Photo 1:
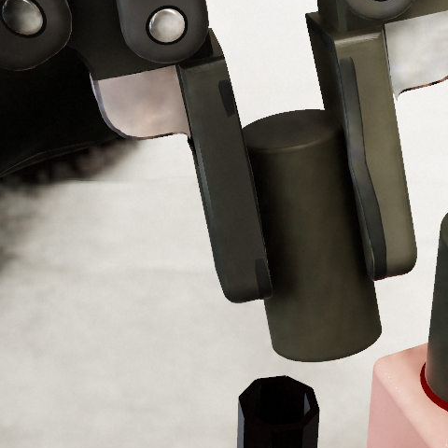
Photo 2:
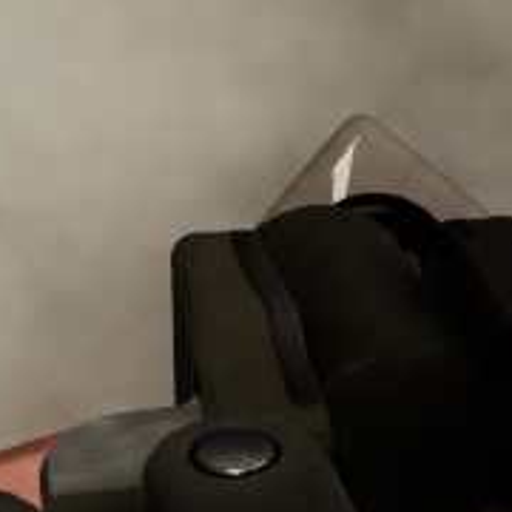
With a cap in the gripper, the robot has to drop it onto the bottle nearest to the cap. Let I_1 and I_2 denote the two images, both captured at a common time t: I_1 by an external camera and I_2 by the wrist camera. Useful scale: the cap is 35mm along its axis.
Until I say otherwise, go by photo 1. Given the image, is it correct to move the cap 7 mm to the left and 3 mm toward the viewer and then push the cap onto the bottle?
No. Tilt the cap's back end 12° to the right and 18° toward the viewer, pivoting on its leading end. Then make that move, and slide it straight on.
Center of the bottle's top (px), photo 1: (278, 403)
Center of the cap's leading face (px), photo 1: (327, 338)
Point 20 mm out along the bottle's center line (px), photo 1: (283, 309)
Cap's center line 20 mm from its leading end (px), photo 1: (305, 219)
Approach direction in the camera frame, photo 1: [0.06, 0.76, 0.64]
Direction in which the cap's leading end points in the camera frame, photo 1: [0.22, 0.92, 0.34]
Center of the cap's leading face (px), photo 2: (315, 295)
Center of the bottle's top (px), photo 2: (391, 275)
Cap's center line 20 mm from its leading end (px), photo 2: (359, 381)
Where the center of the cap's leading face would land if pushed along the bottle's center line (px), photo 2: (312, 294)
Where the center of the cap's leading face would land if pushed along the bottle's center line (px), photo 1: (323, 392)
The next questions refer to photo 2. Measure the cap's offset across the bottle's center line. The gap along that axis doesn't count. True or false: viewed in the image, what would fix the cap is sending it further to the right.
True
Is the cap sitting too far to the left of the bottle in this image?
Yes
